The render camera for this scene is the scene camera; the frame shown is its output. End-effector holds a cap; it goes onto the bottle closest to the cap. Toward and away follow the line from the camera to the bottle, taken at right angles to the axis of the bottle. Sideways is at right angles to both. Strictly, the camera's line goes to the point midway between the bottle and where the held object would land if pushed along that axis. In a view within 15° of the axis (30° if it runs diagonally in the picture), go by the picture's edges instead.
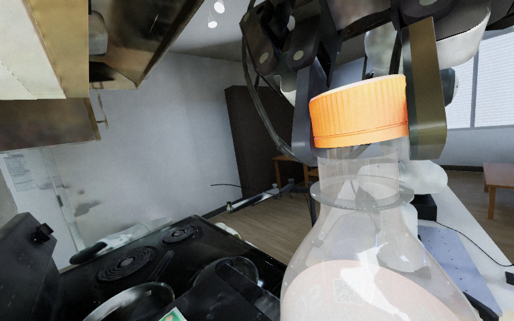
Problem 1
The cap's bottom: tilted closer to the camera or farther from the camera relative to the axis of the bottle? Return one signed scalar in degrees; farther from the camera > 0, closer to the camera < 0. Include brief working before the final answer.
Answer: If it were straight, the cap would be seen about 83° from end-on
It's seen about 83° from end-on
Its tail end leans 83 - 83 = 0°
Final answer: 0

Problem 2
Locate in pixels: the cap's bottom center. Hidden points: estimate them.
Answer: (358, 138)

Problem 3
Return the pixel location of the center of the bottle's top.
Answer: (355, 186)

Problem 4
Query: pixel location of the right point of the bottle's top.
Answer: (413, 187)

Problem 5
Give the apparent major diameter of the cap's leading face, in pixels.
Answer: 100 px

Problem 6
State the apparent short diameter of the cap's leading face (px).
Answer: 10 px

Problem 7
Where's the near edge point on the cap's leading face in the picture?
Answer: (359, 144)

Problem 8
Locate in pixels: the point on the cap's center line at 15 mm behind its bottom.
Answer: (352, 94)

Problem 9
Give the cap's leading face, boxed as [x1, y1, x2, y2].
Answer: [315, 129, 414, 147]

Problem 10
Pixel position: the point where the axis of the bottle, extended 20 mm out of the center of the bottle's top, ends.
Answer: (352, 132)

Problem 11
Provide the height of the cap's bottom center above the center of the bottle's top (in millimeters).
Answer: 17.5 mm

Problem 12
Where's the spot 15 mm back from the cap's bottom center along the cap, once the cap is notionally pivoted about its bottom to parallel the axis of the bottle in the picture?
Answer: (356, 94)

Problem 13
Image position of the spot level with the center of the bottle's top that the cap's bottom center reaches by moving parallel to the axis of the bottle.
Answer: (361, 186)
